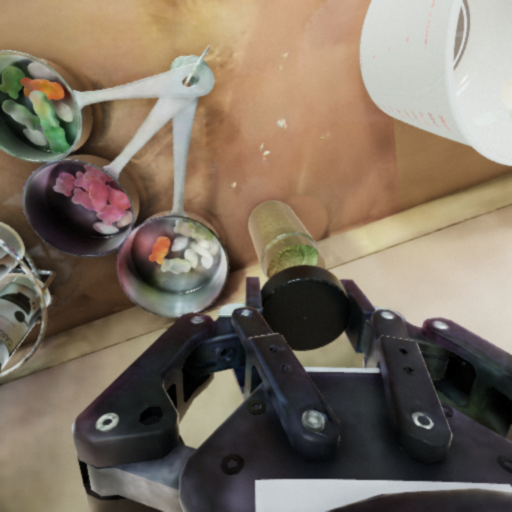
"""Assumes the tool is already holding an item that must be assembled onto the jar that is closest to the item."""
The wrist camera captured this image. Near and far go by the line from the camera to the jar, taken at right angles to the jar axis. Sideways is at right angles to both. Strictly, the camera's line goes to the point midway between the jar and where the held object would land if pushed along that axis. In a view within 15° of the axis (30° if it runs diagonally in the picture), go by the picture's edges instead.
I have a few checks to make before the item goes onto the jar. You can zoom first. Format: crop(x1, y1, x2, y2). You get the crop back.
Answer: crop(200, 180, 380, 360)
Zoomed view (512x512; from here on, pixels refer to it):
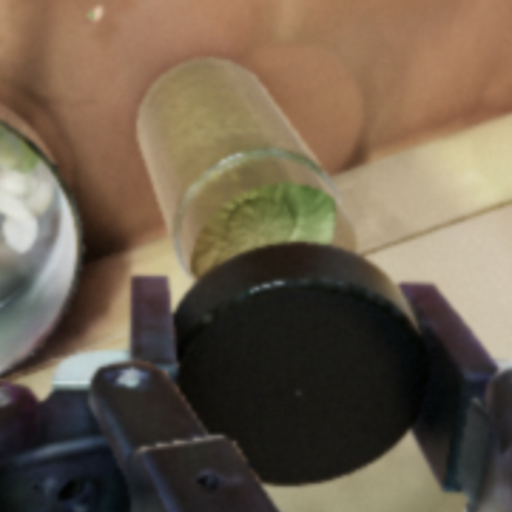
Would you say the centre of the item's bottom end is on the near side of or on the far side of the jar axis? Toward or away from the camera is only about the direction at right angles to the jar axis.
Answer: near side
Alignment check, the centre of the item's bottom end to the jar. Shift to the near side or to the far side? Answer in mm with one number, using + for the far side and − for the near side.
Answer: +12.9
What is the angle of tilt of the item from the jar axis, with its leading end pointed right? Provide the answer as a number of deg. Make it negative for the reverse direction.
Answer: +6.9
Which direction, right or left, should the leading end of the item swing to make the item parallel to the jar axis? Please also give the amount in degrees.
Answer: 6.9° left
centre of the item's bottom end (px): [287, 347]
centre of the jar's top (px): [260, 233]
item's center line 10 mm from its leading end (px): [296, 383]
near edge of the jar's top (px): [231, 172]
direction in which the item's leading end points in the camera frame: [-0.02, -0.48, 0.88]
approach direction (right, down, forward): [-0.15, -0.46, 0.87]
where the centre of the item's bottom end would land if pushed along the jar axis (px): [221, 202]
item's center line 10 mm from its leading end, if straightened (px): [303, 382]
